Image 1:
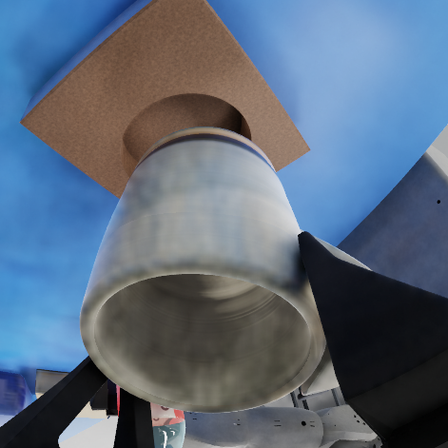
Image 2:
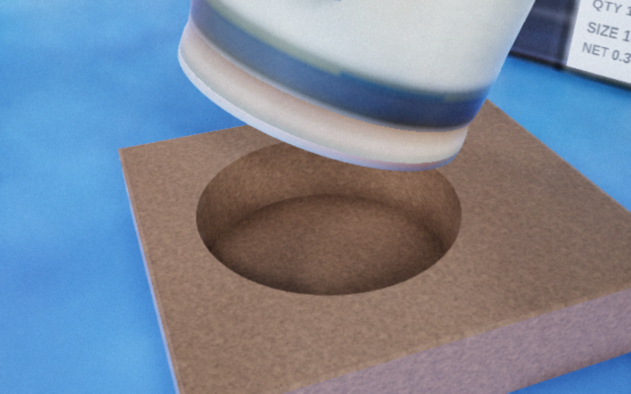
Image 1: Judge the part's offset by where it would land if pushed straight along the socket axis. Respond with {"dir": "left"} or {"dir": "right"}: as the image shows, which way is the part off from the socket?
{"dir": "right"}
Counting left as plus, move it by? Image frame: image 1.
4.0 mm
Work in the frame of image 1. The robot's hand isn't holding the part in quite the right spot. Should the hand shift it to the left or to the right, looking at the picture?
It should shift it to the left.
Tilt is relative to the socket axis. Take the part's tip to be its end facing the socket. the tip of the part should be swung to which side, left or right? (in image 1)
left
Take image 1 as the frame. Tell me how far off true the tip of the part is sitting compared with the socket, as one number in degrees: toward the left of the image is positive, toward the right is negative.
-8°
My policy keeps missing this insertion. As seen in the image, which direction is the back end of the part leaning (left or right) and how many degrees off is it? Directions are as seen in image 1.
Left, 8 degrees
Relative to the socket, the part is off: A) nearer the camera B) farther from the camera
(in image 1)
B
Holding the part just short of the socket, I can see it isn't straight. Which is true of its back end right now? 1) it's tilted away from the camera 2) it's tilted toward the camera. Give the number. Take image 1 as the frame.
2
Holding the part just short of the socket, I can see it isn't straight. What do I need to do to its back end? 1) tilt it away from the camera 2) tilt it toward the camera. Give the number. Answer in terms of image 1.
1
